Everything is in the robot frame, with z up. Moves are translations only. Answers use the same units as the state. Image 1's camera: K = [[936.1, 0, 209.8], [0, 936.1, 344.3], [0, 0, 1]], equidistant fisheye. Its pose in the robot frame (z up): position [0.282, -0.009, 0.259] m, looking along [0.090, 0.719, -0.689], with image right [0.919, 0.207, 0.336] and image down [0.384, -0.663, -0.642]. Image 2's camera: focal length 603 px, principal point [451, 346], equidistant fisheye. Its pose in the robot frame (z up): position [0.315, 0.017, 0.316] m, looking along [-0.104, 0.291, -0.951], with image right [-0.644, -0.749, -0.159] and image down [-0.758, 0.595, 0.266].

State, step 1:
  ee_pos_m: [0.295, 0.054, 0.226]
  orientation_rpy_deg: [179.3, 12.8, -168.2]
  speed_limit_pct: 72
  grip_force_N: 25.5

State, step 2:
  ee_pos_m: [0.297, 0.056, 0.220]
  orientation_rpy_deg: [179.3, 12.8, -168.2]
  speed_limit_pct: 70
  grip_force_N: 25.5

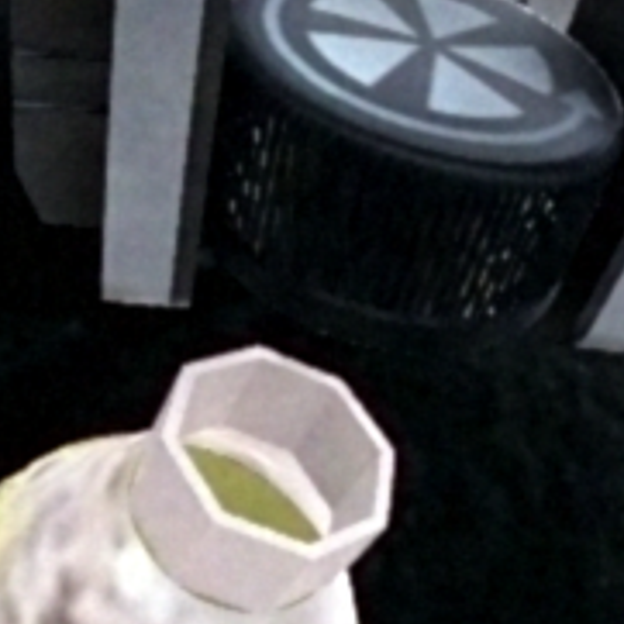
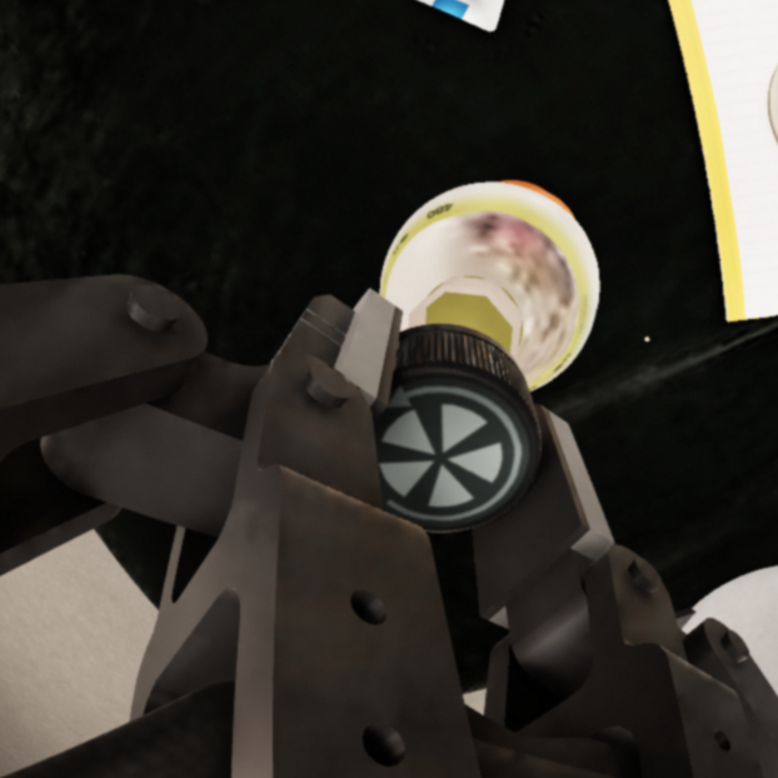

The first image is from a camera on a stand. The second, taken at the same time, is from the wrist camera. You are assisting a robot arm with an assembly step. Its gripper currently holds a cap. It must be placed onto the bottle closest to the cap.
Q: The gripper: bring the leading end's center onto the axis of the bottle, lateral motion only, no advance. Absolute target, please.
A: [0.301, 0.053, 0.220]

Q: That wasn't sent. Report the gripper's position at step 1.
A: [0.295, 0.054, 0.226]

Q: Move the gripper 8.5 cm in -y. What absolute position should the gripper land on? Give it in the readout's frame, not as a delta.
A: [0.297, -0.029, 0.220]
